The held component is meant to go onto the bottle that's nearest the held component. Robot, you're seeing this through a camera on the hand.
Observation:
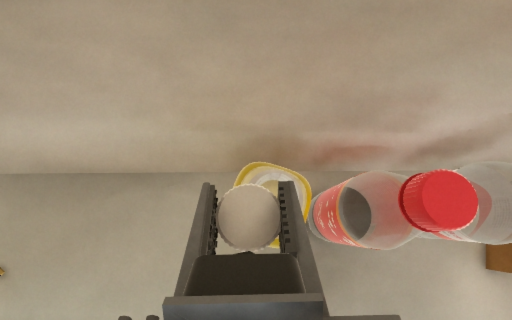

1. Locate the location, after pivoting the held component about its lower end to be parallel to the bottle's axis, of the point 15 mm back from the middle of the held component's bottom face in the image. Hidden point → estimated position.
(249, 219)
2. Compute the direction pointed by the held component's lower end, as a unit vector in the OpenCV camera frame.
[-0.01, 0.31, 0.95]
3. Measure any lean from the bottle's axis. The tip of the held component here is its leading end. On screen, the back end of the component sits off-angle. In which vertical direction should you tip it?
Down
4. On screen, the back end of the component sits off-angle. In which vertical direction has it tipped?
Up
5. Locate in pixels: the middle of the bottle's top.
(275, 195)
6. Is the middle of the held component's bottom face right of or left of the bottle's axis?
left
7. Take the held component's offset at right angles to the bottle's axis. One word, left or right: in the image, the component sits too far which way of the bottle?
left
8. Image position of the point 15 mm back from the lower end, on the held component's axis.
(249, 216)
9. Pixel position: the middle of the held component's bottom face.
(249, 220)
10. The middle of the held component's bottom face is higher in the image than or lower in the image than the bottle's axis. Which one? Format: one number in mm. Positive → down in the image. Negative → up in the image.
+12.9
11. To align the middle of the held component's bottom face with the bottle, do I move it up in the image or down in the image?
up
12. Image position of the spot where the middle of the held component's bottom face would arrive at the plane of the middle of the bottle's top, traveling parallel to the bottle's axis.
(249, 220)
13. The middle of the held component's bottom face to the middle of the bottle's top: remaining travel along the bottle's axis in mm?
Hard to tell from nearly end-on: probably 7 to 24 mm. A look from the side would help.
